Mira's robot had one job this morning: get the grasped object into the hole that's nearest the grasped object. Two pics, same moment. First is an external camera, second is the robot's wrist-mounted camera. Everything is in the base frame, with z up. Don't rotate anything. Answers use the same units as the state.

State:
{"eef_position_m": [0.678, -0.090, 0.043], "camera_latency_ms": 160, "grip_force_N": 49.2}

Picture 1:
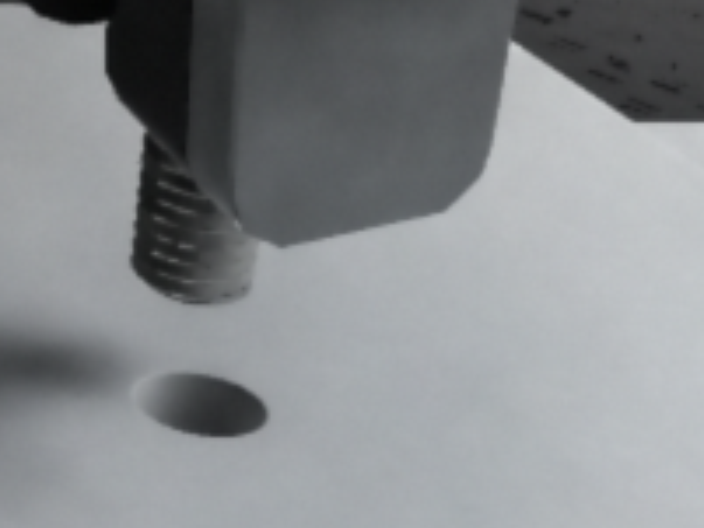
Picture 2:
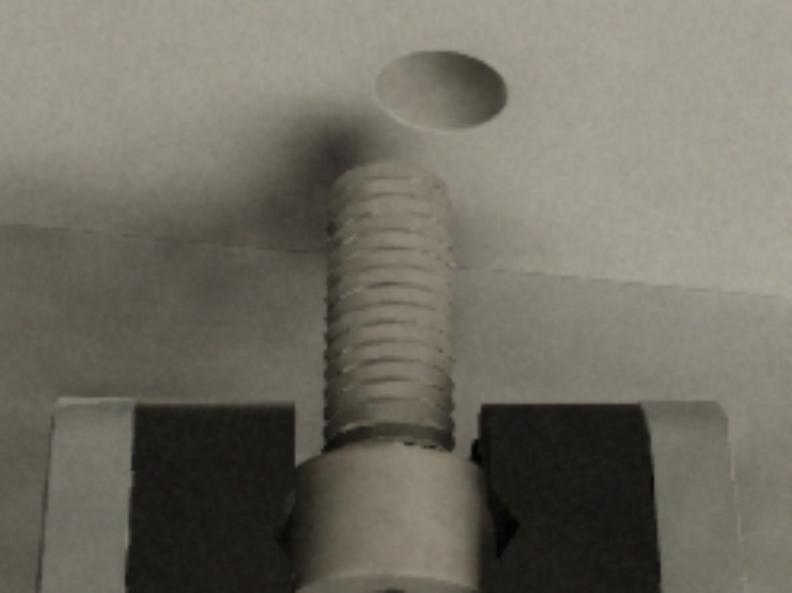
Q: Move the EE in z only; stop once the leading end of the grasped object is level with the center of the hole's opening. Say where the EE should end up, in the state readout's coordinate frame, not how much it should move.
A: [0.678, -0.090, 0.035]
